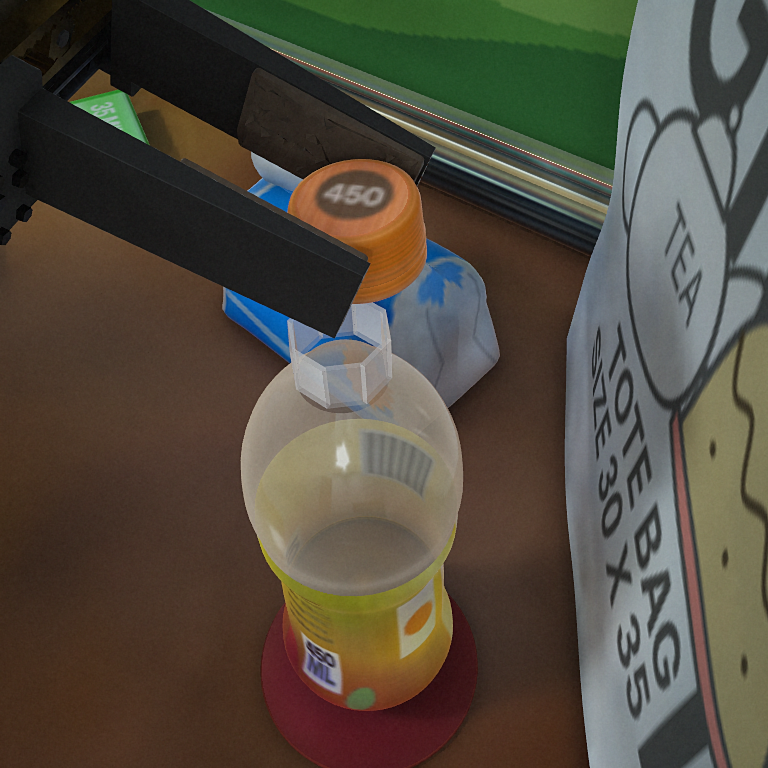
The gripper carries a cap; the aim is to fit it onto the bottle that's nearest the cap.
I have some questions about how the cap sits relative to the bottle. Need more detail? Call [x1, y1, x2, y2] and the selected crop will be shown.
[230, 160, 490, 420]
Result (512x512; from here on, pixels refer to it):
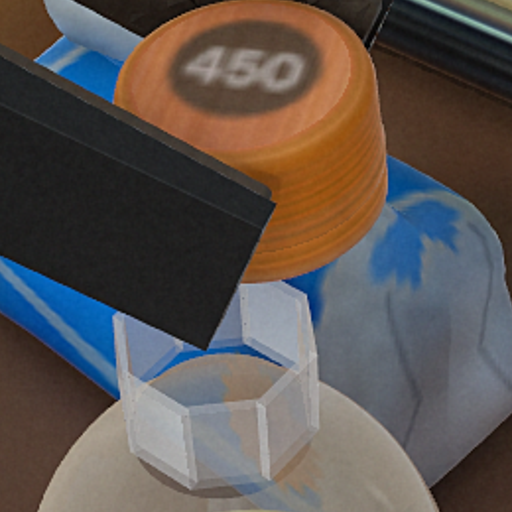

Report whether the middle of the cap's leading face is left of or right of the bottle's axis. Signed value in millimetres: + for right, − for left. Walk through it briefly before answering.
Lower end at (260, 192), bottle at (213, 335)
Gap along the axis ≈ 11.3 mm
Pushed straight on, it lands at (264, 256)
Its miss has a component of 56.7 px right
Scale that way ≈ 7.86 px/mm
Offset = 56.7 / 7.86 = 7.2 mm
Final answer: 7.2

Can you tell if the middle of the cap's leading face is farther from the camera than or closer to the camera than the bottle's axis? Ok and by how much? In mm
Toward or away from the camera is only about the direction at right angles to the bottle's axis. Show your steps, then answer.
Lower end at (260, 192), bottle at (213, 335)
Gap along the axis ≈ 11.3 mm
Pushed straight on, it lands at (264, 256)
Its miss has a component of 75.3 px farther from the camera
Scale that way ≈ 5.77 px/mm
Offset = 75.3 / 5.77 = 13.1 mm
Final answer: 13.1 mm farther

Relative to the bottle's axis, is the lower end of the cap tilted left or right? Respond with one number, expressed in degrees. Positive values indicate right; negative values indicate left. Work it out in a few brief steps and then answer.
Lower end at (260, 192)
10 mm back along its center line: (250, 131)
If it were straight, that would be at (256, 131)
The difference has a component of 6.2 px left
At about 8.35 px/mm, that's 6.2 / 8.35 = 0.7 mm
Its rear end leans asin(0.7 / 10) = 4° that way, so its lower end points right
Final answer: 4
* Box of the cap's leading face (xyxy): [134, 106, 387, 286]
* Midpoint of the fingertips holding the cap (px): (298, 158)
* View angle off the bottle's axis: 42°
